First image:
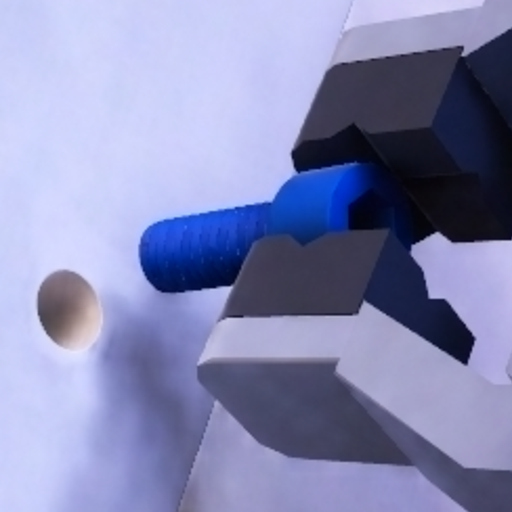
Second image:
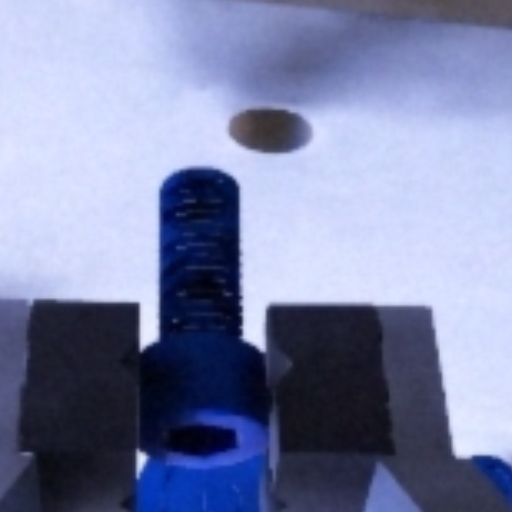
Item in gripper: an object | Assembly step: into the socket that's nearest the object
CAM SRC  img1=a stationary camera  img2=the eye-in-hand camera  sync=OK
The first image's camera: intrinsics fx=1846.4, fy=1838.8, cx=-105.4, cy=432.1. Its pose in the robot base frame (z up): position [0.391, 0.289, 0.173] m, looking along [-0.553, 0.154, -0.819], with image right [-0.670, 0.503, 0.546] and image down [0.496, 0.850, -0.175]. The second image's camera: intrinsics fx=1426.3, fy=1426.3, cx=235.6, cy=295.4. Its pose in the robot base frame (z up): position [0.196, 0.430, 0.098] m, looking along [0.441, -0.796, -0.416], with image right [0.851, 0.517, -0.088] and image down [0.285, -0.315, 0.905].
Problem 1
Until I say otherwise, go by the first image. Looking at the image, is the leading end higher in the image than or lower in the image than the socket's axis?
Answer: higher
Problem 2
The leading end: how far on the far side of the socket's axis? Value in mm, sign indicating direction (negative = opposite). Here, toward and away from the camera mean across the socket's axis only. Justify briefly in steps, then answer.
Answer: The first image: leading end at [165, 256], socket at [70, 310]
The second image: leading end at [199, 187], socket at [270, 132]
Let g be the gap along the axis, d the offset away from the first image's camera, and s the offset downward in the first image
s ≈ -1.8 mm
In the first image it looks 11.5 mm out along the axis: 0.66 g + 0.75 d + 0.01 s = 11.5
In the second image it looks 6.1 mm out along the axis: 0.86 g - 0.35 d - 0.38 s = 6.1
Solving: g = 9.2 mm, d = 7.2 mm
Answer: 7.2
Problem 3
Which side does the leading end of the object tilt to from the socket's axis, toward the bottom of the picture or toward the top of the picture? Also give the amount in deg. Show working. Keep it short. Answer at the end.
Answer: Leading end at [165, 256]
20 mm back along its center line: [309, 235]
If it were straight, that would be at [300, 205]
The difference has a component of 31.2 px toward the bottom of the picture
At about 10.07 px/mm, that's 31.2 / 10.07 = 3.1 mm
Its tail end leans asin(3.1 / 20) = 9° that way, so its leading end points toward the top of the picture
Answer: up, 9°
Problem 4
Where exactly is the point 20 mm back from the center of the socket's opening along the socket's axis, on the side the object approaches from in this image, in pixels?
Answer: [194, 264]
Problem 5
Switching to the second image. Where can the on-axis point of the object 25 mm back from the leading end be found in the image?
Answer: [201, 411]
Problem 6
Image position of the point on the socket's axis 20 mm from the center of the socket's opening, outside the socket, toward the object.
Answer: [254, 305]
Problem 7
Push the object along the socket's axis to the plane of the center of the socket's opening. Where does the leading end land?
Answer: [208, 108]
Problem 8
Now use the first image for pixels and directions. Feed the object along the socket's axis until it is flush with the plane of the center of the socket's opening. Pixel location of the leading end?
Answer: [110, 277]
